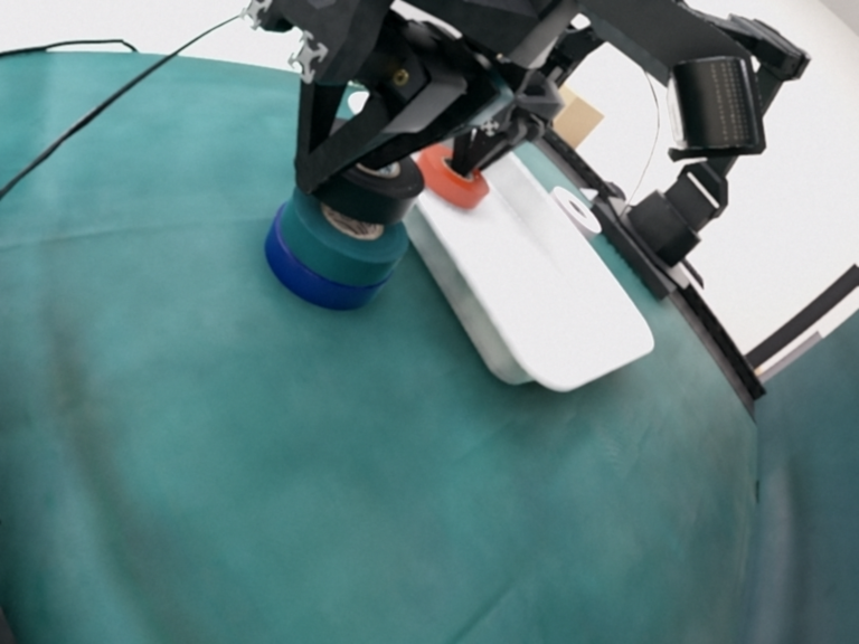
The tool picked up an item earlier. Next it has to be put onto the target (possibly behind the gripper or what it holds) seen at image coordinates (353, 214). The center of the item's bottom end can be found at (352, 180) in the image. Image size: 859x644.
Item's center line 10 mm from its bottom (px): (361, 166)
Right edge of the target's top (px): (408, 246)
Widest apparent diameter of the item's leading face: 126 px
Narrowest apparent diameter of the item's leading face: 63 px
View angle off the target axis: 58°
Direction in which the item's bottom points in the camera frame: [-0.54, 0.58, 0.62]
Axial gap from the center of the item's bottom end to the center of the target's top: 11.2 mm
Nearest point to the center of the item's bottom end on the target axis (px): (362, 198)
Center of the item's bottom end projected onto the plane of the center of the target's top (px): (343, 196)
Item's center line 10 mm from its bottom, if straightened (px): (361, 166)
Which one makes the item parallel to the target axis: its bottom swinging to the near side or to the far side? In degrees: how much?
1° to the near side
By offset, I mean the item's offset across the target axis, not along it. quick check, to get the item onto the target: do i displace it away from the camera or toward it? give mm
toward the camera, 11.2 mm
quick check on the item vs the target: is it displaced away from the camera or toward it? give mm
away from the camera, 11.2 mm
